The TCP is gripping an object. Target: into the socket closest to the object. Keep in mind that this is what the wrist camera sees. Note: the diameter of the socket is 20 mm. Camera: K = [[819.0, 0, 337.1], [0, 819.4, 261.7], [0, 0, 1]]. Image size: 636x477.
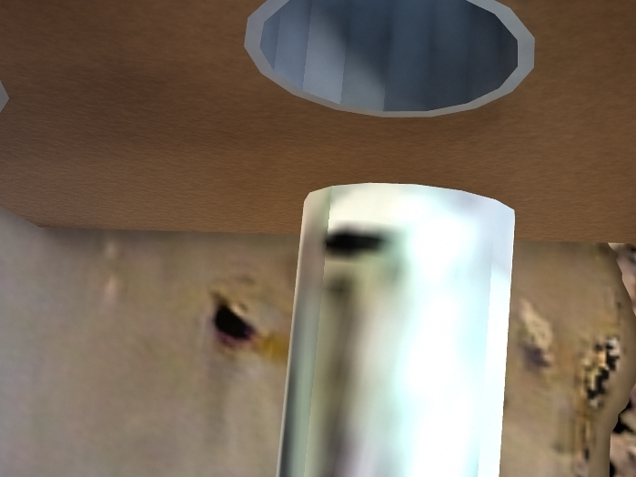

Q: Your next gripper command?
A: Tilt the object's tail end 5.2° toward the viewer, pivoting on its leading end. Move the object 2.7 mm to the left and 8.1 mm toward the viewer. Then slide it straight in.

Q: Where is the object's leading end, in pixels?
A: (408, 210)

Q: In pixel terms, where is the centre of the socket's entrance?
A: (387, 56)

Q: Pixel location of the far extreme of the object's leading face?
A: (405, 230)

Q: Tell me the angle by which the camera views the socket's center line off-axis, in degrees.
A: 61.8

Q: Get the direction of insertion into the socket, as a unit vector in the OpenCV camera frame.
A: [0.09, -0.97, 0.24]

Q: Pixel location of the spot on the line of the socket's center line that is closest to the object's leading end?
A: (378, 174)

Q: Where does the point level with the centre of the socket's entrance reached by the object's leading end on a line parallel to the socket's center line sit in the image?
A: (416, 103)

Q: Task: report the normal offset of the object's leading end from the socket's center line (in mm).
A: 8.6
